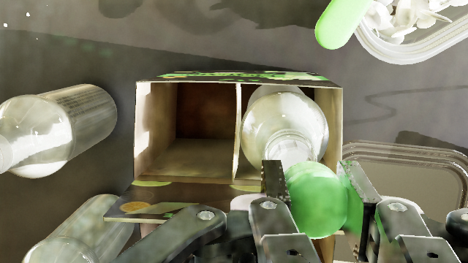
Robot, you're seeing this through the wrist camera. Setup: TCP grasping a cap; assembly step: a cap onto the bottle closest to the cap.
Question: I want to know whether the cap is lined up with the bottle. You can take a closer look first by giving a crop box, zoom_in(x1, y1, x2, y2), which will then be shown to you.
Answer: zoom_in(240, 110, 380, 250)
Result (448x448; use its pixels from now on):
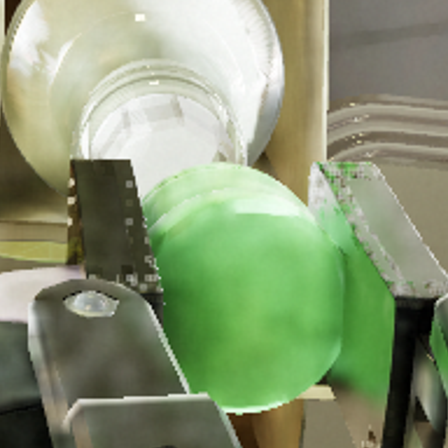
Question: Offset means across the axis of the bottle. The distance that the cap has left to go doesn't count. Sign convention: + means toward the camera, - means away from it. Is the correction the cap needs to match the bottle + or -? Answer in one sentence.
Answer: The correction is +.
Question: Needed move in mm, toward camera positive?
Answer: 7.2 mm
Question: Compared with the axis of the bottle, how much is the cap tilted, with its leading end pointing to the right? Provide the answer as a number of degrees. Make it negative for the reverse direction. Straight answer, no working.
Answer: -4
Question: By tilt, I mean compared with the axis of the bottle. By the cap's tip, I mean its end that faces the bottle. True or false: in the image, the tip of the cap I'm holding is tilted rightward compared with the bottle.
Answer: False
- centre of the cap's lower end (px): [215, 261]
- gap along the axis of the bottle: 9.4 mm
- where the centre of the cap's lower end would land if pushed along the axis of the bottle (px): [208, 236]
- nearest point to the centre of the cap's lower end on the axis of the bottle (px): [173, 214]
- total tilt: 4 degrees
